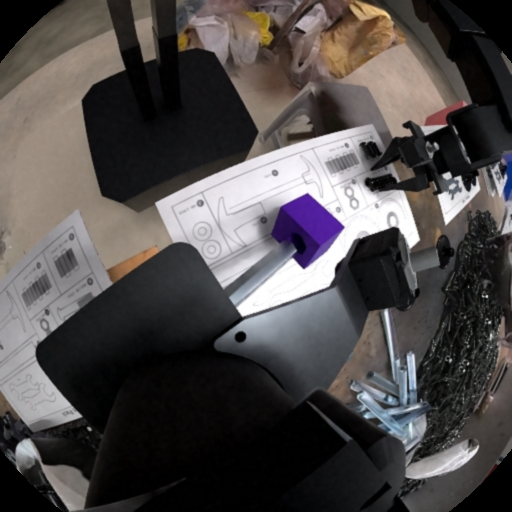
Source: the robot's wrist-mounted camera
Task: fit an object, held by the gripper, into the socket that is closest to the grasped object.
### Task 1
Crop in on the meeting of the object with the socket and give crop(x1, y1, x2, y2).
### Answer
crop(200, 200, 310, 310)
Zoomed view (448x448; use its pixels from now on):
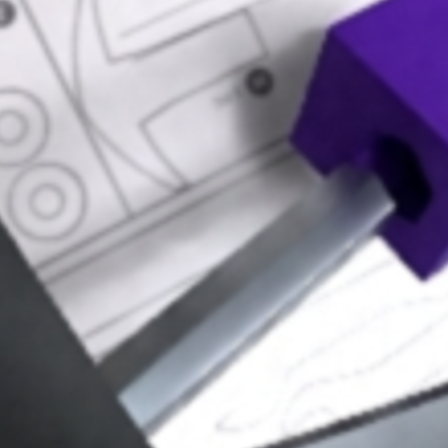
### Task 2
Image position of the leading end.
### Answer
[364, 196]
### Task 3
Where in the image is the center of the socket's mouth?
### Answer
[391, 175]
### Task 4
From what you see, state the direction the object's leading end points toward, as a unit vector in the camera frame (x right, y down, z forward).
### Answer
[0.69, -0.54, 0.49]
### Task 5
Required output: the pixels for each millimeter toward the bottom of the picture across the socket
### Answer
4.4
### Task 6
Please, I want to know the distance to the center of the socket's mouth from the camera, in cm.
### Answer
20.4 cm
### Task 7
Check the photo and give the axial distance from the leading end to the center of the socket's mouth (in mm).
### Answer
4.6 mm
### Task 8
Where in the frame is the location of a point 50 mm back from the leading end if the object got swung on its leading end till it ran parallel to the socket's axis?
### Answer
[194, 308]
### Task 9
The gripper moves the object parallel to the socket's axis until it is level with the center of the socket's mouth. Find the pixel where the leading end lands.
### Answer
[377, 187]
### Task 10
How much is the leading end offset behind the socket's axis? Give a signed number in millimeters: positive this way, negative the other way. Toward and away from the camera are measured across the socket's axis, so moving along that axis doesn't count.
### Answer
7.0
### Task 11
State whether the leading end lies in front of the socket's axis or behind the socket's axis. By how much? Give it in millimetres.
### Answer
behind, 7.0 mm
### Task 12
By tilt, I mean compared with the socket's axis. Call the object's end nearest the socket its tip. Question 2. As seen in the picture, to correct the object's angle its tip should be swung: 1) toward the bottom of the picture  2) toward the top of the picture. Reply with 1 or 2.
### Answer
1
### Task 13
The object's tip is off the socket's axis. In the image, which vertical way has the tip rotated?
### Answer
Up
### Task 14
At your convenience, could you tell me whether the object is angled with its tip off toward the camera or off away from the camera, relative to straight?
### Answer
Away
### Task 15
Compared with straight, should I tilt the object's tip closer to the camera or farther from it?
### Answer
Closer to the camera.
